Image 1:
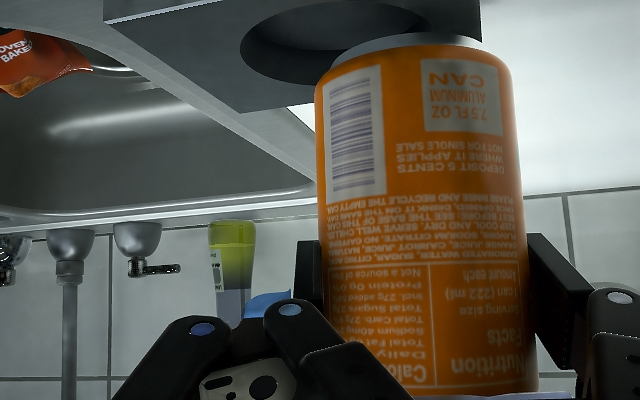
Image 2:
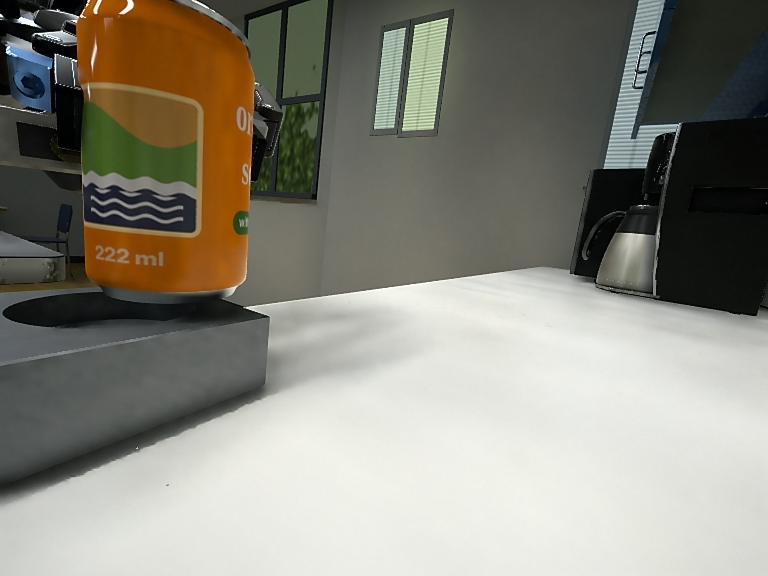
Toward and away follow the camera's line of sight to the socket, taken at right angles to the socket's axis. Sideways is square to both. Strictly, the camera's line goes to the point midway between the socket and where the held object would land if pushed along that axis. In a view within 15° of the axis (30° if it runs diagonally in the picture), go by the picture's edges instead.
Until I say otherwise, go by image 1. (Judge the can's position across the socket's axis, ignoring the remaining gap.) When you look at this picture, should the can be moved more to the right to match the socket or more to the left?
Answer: left
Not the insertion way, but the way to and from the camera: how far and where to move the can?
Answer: 2.9 mm closer to the camera
